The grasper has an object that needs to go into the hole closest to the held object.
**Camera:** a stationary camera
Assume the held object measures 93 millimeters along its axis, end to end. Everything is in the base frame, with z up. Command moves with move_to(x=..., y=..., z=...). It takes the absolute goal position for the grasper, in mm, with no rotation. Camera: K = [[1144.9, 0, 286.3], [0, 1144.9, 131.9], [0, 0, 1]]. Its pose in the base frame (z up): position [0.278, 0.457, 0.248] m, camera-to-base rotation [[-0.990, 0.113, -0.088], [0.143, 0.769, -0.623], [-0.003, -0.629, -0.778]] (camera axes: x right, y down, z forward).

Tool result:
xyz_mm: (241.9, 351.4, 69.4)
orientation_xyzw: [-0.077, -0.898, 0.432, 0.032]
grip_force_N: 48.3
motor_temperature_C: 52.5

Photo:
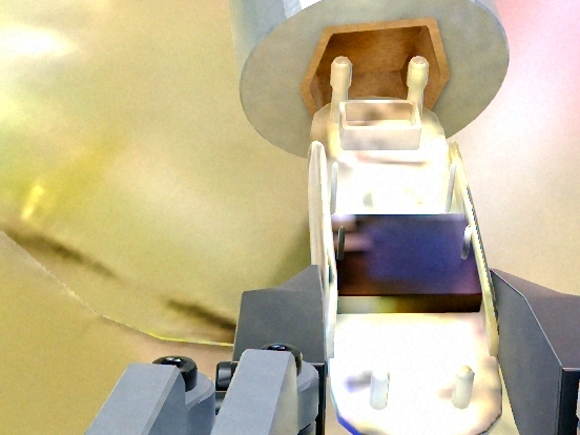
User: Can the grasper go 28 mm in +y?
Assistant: move_to(x=241.9, y=379.4, z=69.4)
